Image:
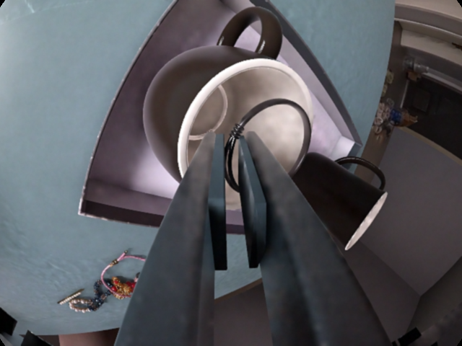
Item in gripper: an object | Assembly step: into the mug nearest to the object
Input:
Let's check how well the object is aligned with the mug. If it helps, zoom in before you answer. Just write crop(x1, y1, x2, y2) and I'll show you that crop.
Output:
crop(100, 0, 360, 260)
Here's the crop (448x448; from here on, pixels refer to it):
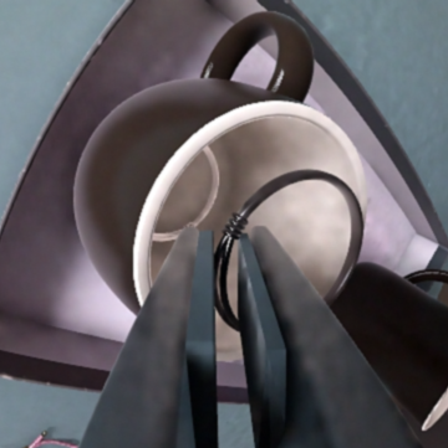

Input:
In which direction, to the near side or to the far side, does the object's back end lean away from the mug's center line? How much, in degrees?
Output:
Near side, 1°

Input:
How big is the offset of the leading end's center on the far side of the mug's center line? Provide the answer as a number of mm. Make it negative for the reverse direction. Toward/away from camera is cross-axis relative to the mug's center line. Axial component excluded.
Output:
3.2
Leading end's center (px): (289, 259)
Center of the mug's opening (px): (276, 248)
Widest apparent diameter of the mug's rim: 254 px
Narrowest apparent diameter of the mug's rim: 189 px
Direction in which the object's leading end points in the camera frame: [-0.48, -0.49, 0.72]
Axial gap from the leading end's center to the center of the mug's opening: 2.9 mm
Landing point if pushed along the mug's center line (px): (282, 254)
